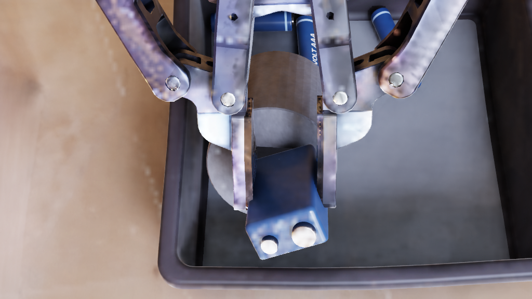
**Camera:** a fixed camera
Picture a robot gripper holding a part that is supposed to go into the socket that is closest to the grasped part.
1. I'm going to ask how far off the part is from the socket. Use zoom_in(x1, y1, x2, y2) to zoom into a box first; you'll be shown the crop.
zoom_in(200, 80, 390, 270)
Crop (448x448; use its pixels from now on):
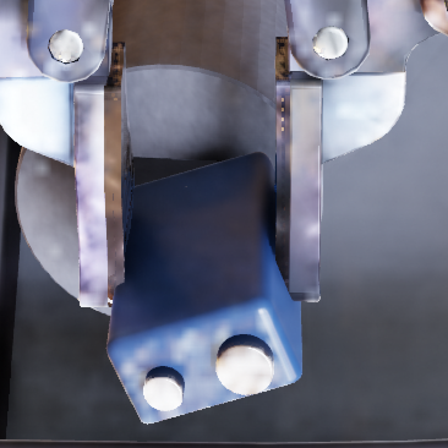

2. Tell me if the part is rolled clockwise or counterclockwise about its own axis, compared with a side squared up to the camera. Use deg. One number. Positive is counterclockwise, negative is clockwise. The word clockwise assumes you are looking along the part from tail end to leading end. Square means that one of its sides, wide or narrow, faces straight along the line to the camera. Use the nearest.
21.4

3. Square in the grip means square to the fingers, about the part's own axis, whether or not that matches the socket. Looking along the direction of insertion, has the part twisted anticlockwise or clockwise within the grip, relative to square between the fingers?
anticlockwise

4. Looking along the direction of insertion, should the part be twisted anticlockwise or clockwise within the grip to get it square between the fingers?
clockwise

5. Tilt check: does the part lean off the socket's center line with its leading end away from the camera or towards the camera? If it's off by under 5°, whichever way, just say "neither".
neither

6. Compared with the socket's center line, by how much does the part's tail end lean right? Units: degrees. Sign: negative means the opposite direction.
0.7

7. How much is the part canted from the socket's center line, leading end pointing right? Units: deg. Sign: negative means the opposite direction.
-0.7

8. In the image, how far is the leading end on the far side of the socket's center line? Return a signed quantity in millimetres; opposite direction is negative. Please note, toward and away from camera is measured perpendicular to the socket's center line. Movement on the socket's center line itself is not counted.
-3.3

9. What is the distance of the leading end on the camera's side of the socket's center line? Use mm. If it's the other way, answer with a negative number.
3.3

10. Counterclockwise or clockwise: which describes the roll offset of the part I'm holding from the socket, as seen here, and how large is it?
Counterclockwise, 19.9°.

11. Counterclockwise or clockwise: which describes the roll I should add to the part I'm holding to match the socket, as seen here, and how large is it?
Clockwise, 19.9°.

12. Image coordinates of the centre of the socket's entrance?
x=168, y=202

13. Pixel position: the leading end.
x=213, y=204

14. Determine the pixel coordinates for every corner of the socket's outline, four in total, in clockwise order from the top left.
x=88, y=155, x=248, y=160, x=245, y=249, x=89, y=244

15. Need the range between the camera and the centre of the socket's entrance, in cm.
36.0 cm

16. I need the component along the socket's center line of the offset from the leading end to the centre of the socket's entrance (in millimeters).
4.5 mm

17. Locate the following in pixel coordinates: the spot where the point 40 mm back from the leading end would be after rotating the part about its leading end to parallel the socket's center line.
x=202, y=345

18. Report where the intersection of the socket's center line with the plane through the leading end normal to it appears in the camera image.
x=166, y=217

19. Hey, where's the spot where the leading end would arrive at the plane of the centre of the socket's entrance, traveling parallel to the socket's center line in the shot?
x=214, y=190

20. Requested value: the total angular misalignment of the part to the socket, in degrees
1.0°
